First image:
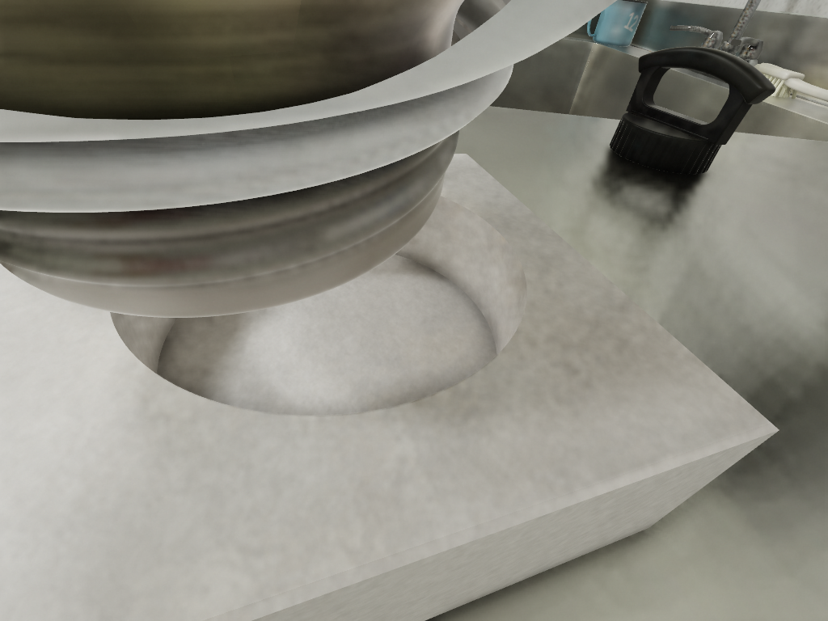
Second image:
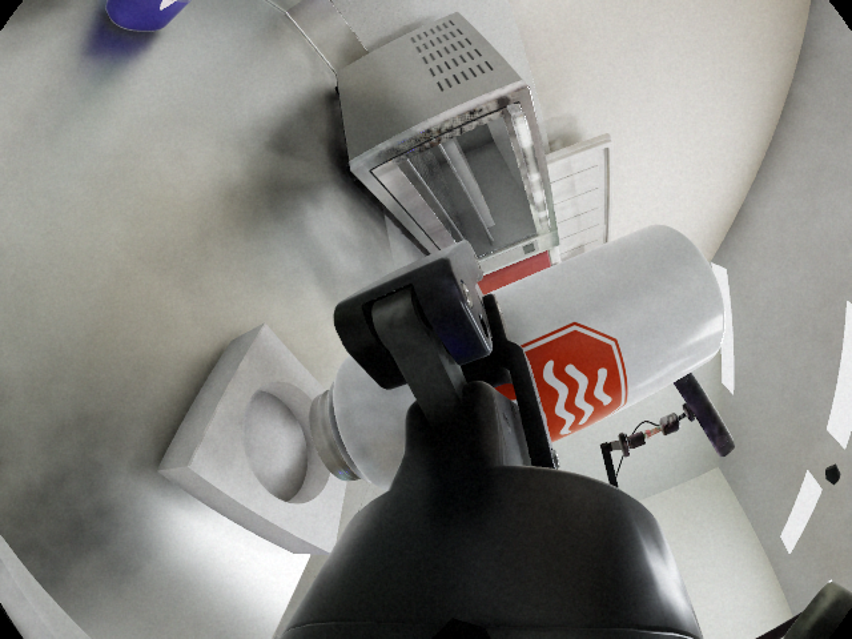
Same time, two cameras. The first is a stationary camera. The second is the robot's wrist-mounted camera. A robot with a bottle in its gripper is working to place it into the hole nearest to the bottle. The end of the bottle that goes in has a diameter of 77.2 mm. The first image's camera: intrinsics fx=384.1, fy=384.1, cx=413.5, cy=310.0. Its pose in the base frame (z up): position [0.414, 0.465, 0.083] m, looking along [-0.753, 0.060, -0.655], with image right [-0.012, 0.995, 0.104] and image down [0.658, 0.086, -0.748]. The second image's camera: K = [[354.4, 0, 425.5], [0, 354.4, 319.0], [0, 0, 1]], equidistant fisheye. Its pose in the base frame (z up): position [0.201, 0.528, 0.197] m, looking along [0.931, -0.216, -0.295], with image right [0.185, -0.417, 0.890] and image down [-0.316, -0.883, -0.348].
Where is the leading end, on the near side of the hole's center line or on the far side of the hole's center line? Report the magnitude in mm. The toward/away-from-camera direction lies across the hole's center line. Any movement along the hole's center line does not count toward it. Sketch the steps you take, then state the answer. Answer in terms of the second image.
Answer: The second image: leading end at (335, 437), hole at (292, 441)
The first image: leading end at (241, 158), hole at (337, 251)
Let g be the gap along the axis, d the offset away from the second image's camera, and s the offset downward in the second image
s ≈ 3.6 mm
In the second image it looks 27.2 mm out along the axis: 0.72 g + 0.69 d - 0.01 s = 27.2
In the first image it looks 12.9 mm out along the axis: 0.84 g - 0.43 d + 0.33 s = 12.9
Solving: g = 22.3 mm, d = 16.2 mm
Answer: far side, 16.2 mm
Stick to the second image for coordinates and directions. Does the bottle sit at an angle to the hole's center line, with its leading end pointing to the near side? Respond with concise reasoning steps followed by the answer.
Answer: Leading end at (335, 437)
50 mm back along its center line: (408, 412)
If it were straight, that would be at (405, 419)
The difference has a component of 6.2 px to the far side
At about 0.75 px/mm, that's 6.2 / 0.75 = 8.3 mm
Its rear end leans asin(8.3 / 50) = 10° that way, so its leading end points to the near side
Answer: yes
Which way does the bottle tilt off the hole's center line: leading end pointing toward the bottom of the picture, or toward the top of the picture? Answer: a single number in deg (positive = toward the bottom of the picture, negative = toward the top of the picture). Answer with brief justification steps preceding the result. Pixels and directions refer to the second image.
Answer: Leading end at (335, 437)
50 mm back along its center line: (408, 412)
If it were straight, that would be at (405, 419)
The difference has a component of 6.2 px toward the top of the picture
At about 1.75 px/mm, that's 6.2 / 1.75 = 3.5 mm
Its rear end leans asin(3.5 / 50) = 4° that way, so its leading end points toward the bottom of the picture
Answer: 4
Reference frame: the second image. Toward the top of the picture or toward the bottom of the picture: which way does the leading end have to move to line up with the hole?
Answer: up
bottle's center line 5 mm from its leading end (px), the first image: (231, 122)
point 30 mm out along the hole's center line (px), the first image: (332, 85)
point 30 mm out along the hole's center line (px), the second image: (328, 433)
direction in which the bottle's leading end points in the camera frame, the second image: [-0.91, 0.39, 0.12]
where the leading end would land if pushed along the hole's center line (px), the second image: (309, 443)
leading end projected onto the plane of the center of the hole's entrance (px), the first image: (265, 283)
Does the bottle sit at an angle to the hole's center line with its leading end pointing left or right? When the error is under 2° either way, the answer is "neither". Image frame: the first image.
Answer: right
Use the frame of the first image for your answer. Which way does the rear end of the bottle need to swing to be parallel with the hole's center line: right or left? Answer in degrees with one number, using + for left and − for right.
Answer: -4
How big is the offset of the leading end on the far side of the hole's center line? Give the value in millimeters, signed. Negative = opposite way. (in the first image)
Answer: -9.3
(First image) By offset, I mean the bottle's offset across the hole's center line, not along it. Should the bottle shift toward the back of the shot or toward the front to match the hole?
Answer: Toward the back
